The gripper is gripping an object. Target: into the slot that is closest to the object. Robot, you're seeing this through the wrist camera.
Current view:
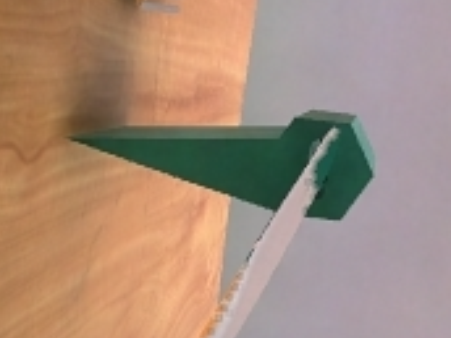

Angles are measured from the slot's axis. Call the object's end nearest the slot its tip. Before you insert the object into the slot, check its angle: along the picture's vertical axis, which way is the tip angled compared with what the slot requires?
Up

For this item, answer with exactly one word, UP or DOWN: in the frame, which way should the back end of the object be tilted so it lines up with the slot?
UP

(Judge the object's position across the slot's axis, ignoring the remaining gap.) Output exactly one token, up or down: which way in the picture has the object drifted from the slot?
up

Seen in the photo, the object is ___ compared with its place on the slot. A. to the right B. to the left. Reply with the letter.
A

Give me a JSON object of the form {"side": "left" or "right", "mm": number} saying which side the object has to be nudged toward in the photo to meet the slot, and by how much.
{"side": "left", "mm": 5}

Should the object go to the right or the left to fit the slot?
It should go to the left.

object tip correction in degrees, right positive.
-9
